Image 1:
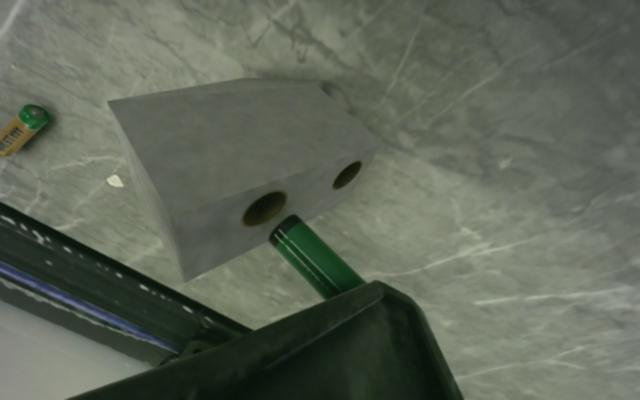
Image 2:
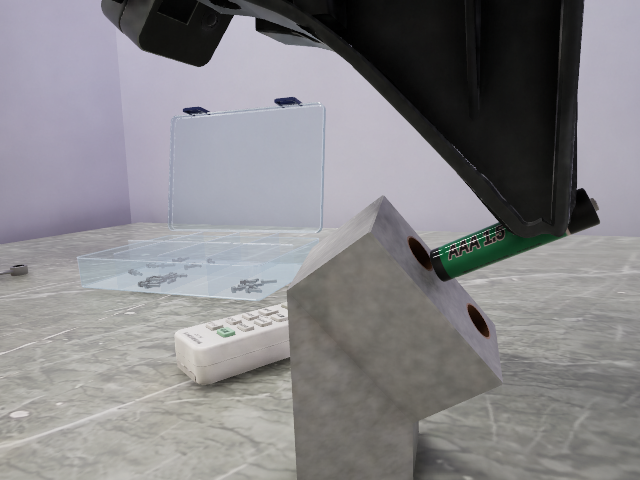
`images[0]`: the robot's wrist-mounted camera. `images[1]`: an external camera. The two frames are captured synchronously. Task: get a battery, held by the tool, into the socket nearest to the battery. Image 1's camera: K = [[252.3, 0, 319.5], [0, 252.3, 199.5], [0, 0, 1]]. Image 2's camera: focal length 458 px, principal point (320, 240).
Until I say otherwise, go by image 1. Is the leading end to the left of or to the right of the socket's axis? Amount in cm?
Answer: 0.05 cm right

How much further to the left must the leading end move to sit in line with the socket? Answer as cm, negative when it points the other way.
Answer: 0.05

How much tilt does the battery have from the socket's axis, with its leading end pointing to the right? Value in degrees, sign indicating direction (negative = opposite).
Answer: -8

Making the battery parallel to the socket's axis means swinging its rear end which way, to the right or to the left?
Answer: Left

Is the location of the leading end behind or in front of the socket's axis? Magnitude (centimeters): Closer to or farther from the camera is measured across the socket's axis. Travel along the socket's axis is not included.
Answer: 0.72 cm behind

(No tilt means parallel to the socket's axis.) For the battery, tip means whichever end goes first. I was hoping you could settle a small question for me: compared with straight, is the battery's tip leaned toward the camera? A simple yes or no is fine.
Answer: Yes

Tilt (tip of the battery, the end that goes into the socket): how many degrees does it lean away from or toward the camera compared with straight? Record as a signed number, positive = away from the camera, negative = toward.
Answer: -6°

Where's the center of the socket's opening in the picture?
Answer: (265, 209)

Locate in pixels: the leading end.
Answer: (281, 226)

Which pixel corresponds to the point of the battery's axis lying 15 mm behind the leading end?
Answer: (322, 268)

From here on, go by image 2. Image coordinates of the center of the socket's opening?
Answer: (420, 253)

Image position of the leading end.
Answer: (436, 266)

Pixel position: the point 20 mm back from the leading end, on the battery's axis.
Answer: (502, 240)

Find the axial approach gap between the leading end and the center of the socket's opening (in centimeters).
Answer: 0.32

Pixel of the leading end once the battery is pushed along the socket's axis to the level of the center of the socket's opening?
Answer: (427, 271)

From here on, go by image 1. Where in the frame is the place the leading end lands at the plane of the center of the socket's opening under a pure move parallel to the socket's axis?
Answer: (274, 217)
